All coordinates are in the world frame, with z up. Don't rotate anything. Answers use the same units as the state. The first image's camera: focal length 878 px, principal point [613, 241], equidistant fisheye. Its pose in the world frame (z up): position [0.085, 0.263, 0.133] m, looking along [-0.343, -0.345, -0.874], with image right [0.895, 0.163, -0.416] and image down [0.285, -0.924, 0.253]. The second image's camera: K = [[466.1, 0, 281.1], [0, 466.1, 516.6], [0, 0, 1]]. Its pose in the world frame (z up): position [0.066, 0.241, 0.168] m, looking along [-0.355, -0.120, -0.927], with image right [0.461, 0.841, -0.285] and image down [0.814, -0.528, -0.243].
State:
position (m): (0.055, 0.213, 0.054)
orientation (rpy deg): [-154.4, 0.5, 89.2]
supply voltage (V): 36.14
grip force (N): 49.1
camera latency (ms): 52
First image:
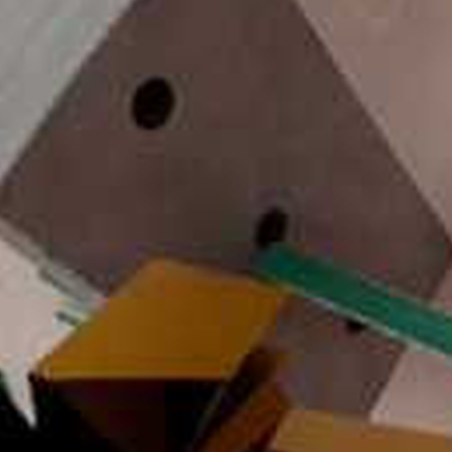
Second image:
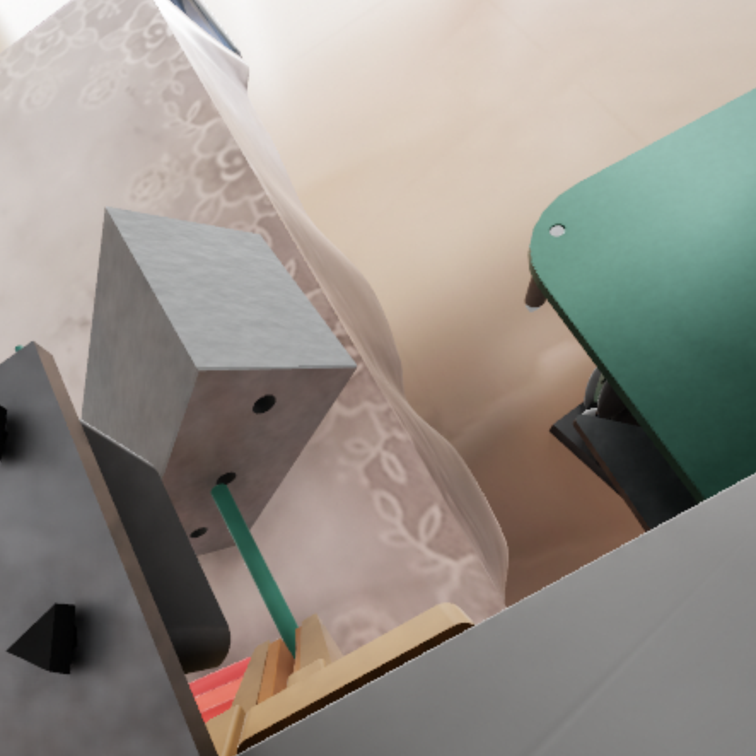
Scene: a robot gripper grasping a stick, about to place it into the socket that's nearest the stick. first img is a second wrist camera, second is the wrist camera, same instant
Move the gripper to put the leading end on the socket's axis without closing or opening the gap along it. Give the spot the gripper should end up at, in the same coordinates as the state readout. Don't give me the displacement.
(0.055, 0.216, 0.051)
